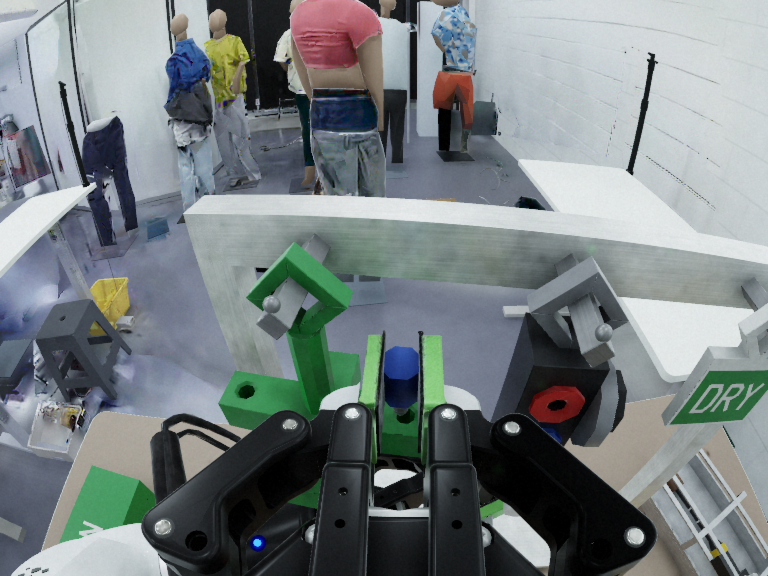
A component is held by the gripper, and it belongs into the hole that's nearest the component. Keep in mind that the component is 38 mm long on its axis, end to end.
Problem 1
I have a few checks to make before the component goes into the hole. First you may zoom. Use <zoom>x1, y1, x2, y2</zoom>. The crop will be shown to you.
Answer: <zoom>350, 360, 460, 470</zoom>
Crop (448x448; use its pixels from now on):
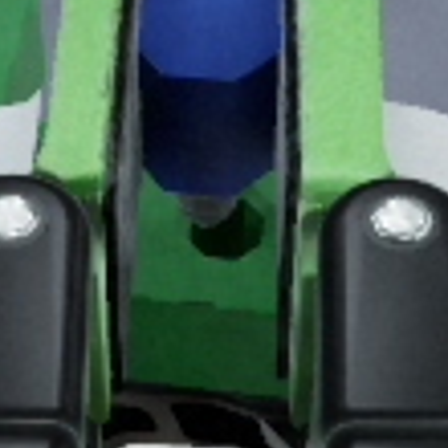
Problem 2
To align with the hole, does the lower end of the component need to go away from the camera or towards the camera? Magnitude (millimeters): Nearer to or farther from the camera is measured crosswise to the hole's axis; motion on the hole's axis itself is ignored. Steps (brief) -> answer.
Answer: Leading end at (206, 213), hole at (225, 220)
Gap along the axis ≈ 11.2 mm
Pushed straight in, it lands at (204, 266)
Its miss has a component of 46.9 px towards the camera
Scale that way ≈ 7.02 px/mm
Offset = 46.9 / 7.02 = 6.7 mm
Answer: away, 6.7 mm
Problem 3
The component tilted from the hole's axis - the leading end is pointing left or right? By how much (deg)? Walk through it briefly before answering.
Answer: Leading end at (206, 213)
30 mm back along its center line: (207, 58)
If it were straight, that would be at (210, 38)
The difference has a component of 1.4 px left
At about 10.41 px/mm, that's 1.4 / 10.41 = 0.1 mm
Its upper end leans asin(0.1 / 30) = 0° that way
Answer: 0°
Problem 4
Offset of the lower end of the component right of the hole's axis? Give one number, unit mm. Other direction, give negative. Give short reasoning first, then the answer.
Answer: Leading end at (206, 213), hole at (225, 220)
Gap along the axis ≈ 11.2 mm
Pushed straight in, it lands at (204, 266)
Its miss has a component of 19.5 px left
Scale that way ≈ 8.56 px/mm
Offset = 19.5 / 8.56 = 2.3 mm
Answer: -2.3
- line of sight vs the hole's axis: 34°
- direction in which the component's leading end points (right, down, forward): [0.03, 0.74, 0.67]
